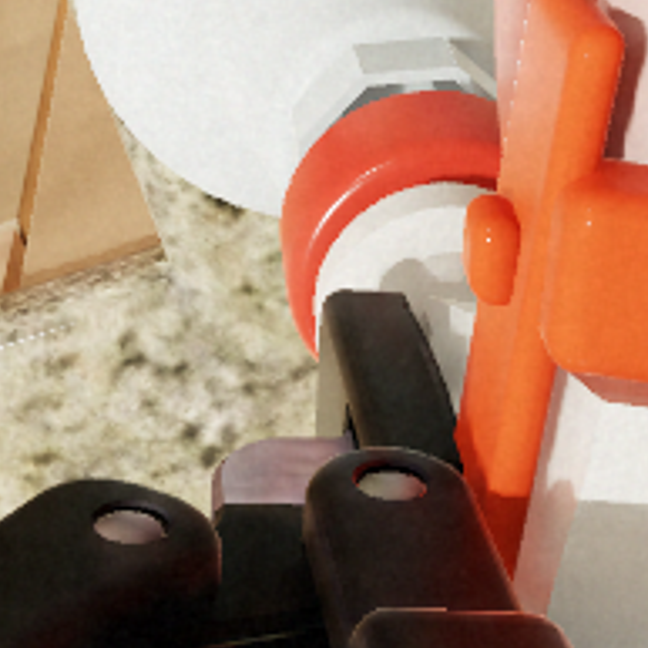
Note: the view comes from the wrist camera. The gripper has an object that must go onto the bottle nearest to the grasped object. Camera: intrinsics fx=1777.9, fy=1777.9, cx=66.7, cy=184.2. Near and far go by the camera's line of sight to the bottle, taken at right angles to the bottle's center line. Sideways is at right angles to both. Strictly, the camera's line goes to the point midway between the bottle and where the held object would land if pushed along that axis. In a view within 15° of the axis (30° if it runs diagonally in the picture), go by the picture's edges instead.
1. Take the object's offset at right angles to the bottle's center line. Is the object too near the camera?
No
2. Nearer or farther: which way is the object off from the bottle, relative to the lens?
Farther
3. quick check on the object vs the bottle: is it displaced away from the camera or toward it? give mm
away from the camera, 4.6 mm
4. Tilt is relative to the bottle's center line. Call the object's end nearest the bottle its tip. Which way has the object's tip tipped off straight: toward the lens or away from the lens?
Toward the lens, by 2.1°.
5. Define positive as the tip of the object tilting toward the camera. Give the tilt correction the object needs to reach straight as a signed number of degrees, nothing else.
-2.1
